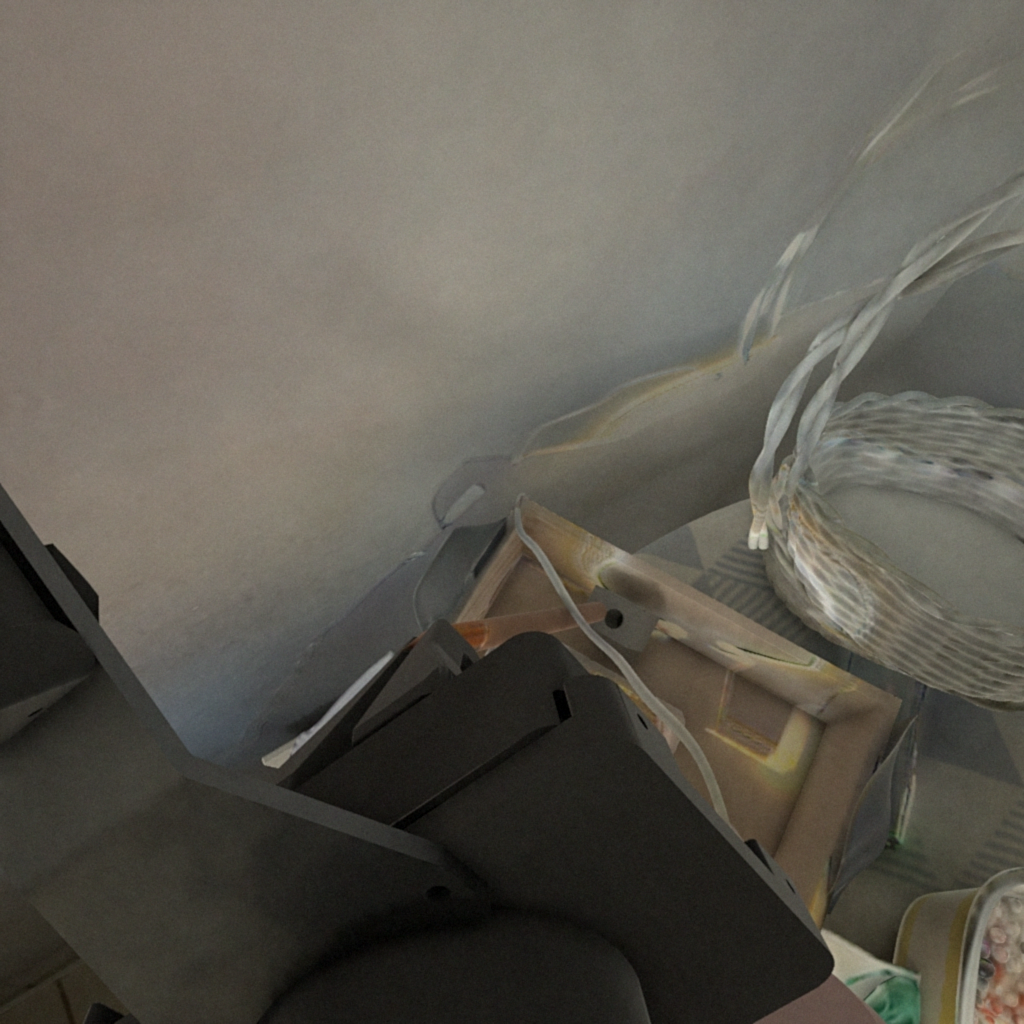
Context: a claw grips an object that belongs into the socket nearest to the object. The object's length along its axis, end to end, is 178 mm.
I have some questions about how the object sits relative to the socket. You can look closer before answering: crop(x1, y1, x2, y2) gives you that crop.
crop(550, 550, 660, 660)
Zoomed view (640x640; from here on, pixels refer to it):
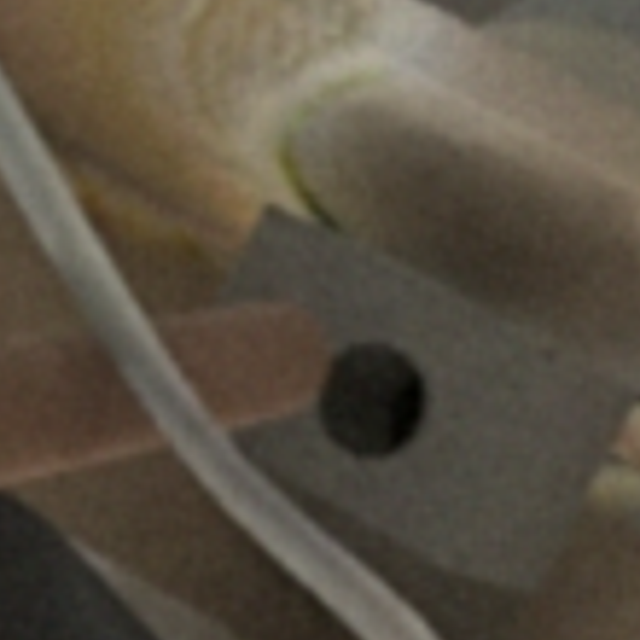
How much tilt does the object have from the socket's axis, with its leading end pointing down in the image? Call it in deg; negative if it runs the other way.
-8
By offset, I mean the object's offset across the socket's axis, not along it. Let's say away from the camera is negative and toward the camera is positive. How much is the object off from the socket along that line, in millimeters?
+3.4 mm
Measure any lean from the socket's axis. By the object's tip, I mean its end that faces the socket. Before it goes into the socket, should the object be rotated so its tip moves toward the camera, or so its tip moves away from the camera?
It should be rotated so its tip moves toward the camera.
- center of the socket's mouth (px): (371, 400)
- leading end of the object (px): (276, 357)
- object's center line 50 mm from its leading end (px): (82, 396)
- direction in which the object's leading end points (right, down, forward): [0.39, 0.07, 0.92]
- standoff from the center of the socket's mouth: 30.3 mm
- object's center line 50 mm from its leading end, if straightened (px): (11, 265)
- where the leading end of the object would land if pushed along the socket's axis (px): (407, 403)
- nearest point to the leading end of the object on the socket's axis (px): (238, 354)
